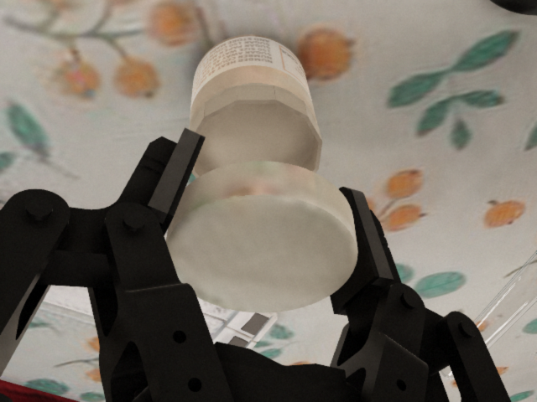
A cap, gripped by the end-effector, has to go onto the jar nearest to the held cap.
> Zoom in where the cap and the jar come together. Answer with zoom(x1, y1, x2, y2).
zoom(120, 30, 420, 330)
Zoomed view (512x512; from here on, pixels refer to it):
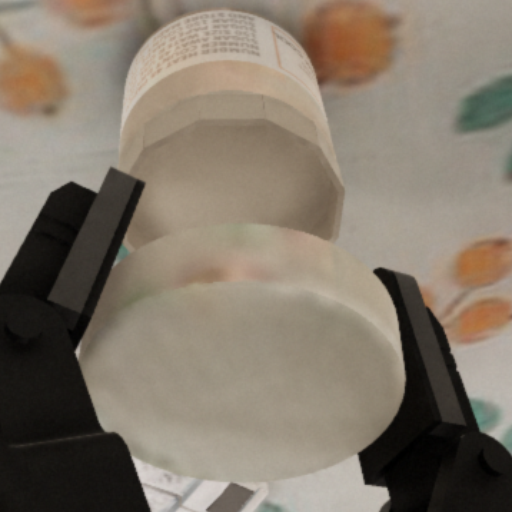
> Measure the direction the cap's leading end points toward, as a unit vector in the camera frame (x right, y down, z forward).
[0.00, -0.71, 0.70]
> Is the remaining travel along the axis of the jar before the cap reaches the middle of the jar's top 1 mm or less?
no
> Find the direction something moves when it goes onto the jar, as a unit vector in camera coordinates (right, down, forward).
[-0.07, -0.69, 0.72]
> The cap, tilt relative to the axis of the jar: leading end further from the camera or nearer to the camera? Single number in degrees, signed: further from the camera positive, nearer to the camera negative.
-1
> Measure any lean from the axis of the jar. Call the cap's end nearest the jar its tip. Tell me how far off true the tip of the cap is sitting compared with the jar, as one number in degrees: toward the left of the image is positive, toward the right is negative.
-4°
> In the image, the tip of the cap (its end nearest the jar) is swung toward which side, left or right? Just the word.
right
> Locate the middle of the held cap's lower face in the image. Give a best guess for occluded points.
(242, 340)
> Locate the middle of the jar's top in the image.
(231, 217)
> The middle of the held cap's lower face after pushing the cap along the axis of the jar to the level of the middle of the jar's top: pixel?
(231, 214)
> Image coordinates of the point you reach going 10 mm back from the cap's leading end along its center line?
(241, 385)
